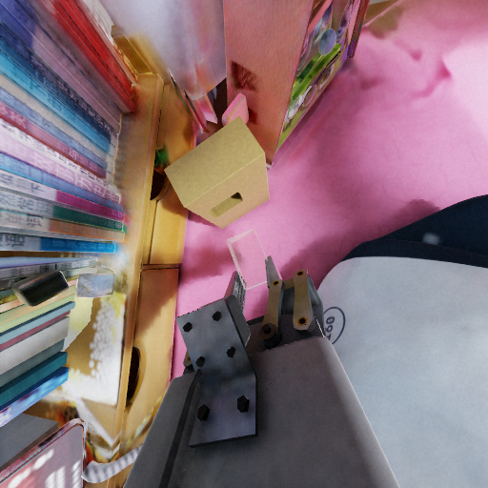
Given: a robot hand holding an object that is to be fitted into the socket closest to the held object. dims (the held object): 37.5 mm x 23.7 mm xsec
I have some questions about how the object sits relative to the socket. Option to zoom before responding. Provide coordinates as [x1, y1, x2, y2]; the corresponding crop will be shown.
[170, 180, 320, 330]
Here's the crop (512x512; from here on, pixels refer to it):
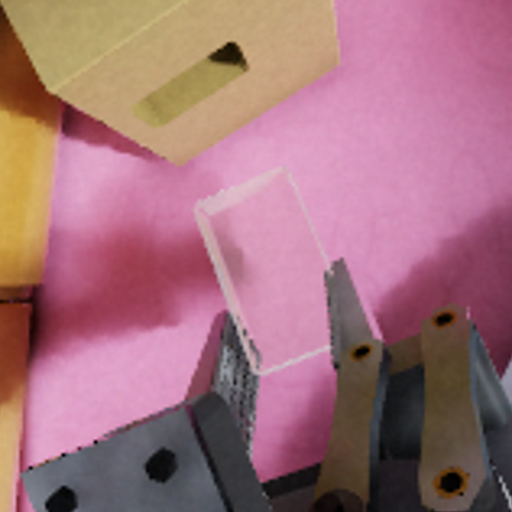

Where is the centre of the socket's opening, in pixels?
(192, 88)

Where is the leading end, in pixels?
(242, 189)

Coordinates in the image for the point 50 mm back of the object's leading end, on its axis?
(294, 319)

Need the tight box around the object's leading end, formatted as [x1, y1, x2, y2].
[188, 159, 293, 216]

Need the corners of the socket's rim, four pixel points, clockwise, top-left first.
(125, 109), (234, 37), (251, 68), (156, 130)

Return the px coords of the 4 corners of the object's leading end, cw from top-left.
(188, 202), (284, 159), (293, 178), (205, 216)

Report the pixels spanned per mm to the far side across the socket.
1.2

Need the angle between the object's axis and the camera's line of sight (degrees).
71°

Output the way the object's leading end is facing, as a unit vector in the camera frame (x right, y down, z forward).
[-0.36, -0.89, 0.27]

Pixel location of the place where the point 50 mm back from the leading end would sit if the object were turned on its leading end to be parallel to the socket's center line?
(313, 310)

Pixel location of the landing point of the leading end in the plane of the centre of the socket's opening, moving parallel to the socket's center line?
(198, 113)

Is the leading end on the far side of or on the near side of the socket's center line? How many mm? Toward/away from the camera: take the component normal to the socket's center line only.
Unclear from this view: probably between 18 mm to the far side and 30 mm to the far side. I'd look again from closer, or from another side.

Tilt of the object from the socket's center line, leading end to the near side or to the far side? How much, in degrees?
Far side, 6°

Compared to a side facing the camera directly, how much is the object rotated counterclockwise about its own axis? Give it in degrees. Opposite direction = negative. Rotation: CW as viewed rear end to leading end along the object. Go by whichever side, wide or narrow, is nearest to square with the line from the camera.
5

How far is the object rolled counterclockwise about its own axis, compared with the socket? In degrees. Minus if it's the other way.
-3

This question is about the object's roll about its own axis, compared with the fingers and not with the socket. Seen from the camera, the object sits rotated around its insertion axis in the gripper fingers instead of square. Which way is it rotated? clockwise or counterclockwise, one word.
clockwise

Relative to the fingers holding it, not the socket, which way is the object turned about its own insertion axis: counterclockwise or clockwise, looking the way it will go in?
Clockwise

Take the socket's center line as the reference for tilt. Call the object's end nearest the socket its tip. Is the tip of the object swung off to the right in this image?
Yes.

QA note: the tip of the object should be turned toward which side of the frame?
Left
